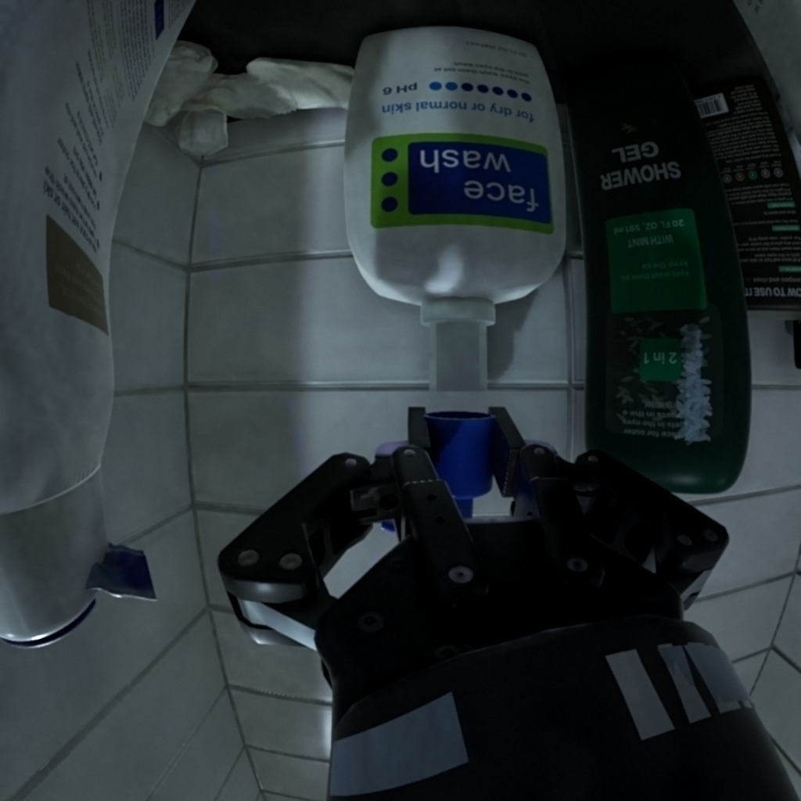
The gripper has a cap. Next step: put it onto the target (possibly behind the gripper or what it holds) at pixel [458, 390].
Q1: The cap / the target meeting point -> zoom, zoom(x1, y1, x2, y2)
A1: zoom(360, 360, 560, 560)
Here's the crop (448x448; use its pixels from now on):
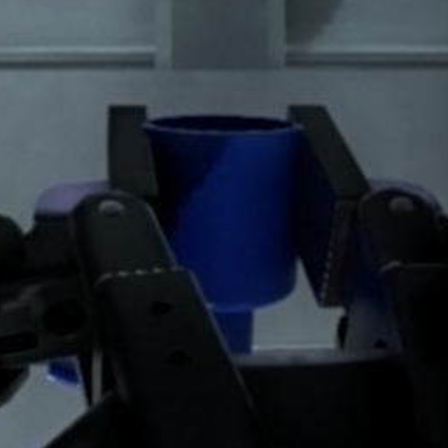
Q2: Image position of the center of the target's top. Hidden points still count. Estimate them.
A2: (220, 68)
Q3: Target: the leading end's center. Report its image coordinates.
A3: (221, 123)
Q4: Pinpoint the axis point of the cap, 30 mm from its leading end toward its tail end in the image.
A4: (217, 283)
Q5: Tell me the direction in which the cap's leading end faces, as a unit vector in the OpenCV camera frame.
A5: [0.00, -1.00, -0.08]
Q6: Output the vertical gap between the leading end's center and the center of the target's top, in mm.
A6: 9.4 mm
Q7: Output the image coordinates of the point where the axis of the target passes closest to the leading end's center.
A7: (220, 117)
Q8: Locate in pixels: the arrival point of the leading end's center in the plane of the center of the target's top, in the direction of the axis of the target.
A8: (221, 70)
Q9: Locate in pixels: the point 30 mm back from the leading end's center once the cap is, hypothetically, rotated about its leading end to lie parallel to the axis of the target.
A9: (219, 284)
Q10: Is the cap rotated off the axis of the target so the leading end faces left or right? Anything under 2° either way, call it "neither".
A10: neither
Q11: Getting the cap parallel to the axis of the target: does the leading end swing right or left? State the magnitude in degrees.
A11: Left, 1°
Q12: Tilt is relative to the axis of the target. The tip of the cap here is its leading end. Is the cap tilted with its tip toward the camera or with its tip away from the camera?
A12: It's tilted 2° with its tip toward the camera.
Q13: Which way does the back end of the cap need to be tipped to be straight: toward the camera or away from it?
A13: The back end needs to be tipped toward the camera.
